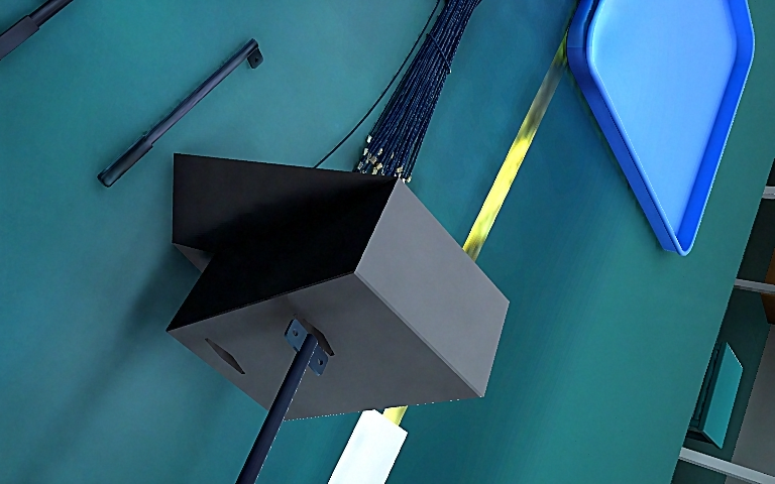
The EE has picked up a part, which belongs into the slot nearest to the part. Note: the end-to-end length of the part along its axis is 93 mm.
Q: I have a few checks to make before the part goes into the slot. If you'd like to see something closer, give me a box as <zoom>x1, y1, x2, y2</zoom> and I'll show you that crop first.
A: <zoom>120, 184, 420, 484</zoom>
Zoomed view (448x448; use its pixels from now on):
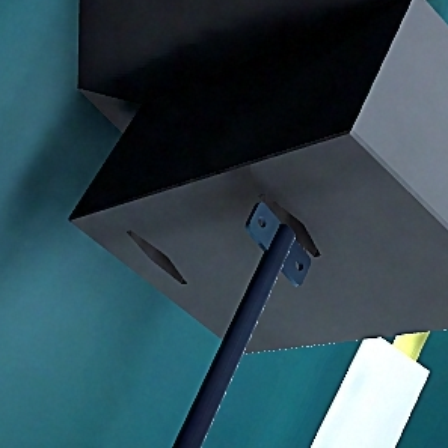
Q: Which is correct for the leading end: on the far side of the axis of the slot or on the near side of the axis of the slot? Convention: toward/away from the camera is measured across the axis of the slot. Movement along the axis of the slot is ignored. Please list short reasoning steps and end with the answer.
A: Leading end at x=286, y=230, slot at x=291, y=225
Gap along the axis ≈ 5.4 mm
Pushed straight in, it lands at x=296, y=208
Its miss has a component of 17.3 px to the near side
Scale that way ≈ 2.4 px/mm
Offset = 17.3 / 2.4 = 7.2 mm
So: Near side
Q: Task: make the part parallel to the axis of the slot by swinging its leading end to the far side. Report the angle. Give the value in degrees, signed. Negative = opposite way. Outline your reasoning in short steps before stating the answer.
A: If it were straight, the part would be seen about 62° from end-on
It's seen about 53° from end-on
Its rear end leans 62 - 53 = 9° to the near side, so its leading end points to the far side
So: -9
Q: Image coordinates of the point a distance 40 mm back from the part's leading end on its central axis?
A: x=207, y=401
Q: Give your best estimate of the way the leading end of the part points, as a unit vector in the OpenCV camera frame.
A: [0.26, -0.63, 0.73]
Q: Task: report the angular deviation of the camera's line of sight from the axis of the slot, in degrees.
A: 61°
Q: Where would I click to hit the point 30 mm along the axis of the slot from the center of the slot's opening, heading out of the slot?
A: x=231, y=351
